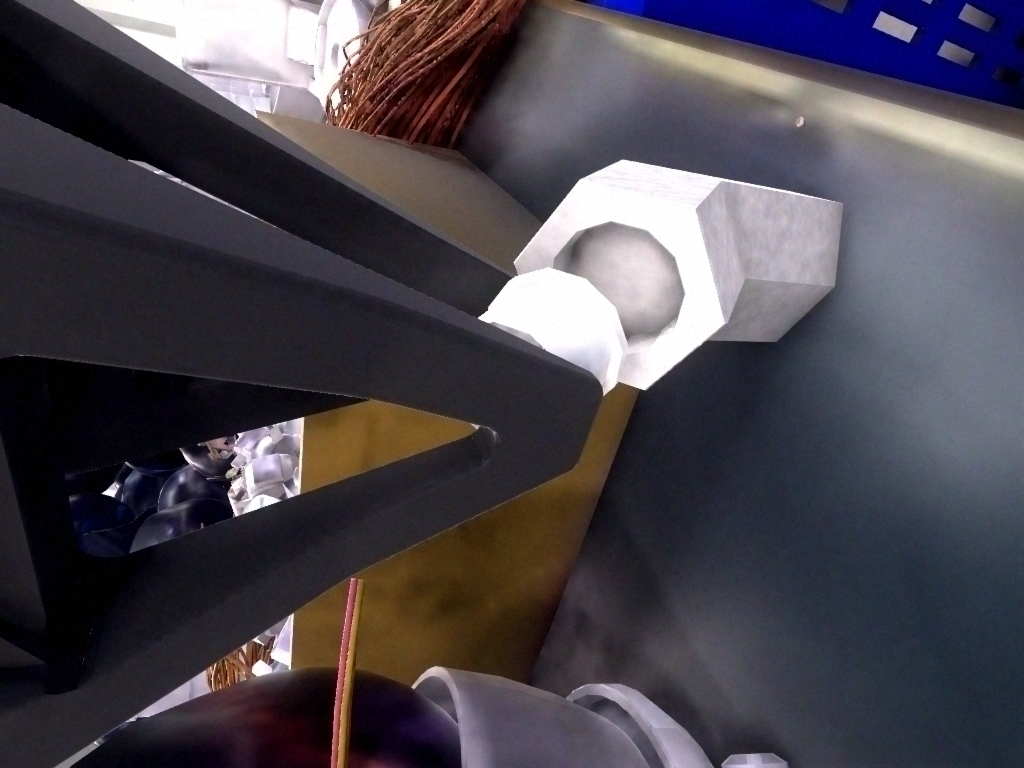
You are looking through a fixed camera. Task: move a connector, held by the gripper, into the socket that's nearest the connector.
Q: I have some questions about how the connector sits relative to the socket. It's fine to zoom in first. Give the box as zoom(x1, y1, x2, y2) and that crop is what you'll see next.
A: zoom(470, 170, 800, 500)
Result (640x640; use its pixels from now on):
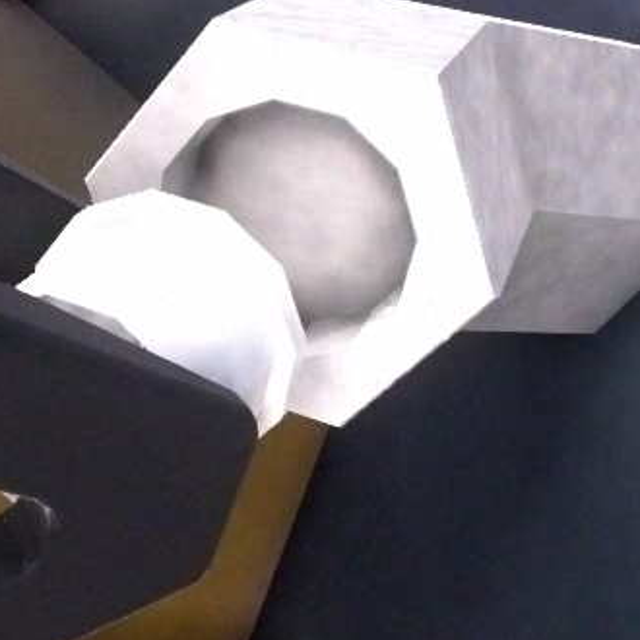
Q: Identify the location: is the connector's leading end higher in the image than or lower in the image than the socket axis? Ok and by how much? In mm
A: 3.2 mm lower
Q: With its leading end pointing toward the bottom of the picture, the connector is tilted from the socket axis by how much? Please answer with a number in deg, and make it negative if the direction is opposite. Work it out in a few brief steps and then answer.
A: Leading end at [168, 328]
10 mm back along its center line: [113, 381]
If it were straight, that would be at [120, 376]
The difference has a component of 6.8 px toward the bottom of the picture
At about 11.72 px/mm, that's 6.8 / 11.72 = 0.6 mm
Its tail end leans asin(0.6 / 10) = 3° that way, so its leading end points toward the top of the picture
So: -3
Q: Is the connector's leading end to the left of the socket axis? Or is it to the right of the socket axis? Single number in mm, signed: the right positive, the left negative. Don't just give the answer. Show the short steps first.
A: Leading end at [168, 328], socket at [278, 236]
Gap along the axis ≈ 17.0 mm
Pushed straight in, it lands at [233, 262]
Its miss has a component of 43.6 px to the left
Scale that way ≈ 10.41 px/mm
Offset = 43.6 / 10.41 = 4.2 mm
So: -4.2
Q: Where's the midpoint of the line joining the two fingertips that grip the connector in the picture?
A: [158, 382]
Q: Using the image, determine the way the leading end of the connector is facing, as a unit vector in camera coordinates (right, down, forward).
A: [0.47, -0.46, 0.75]
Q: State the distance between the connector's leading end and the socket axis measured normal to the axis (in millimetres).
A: 5.3
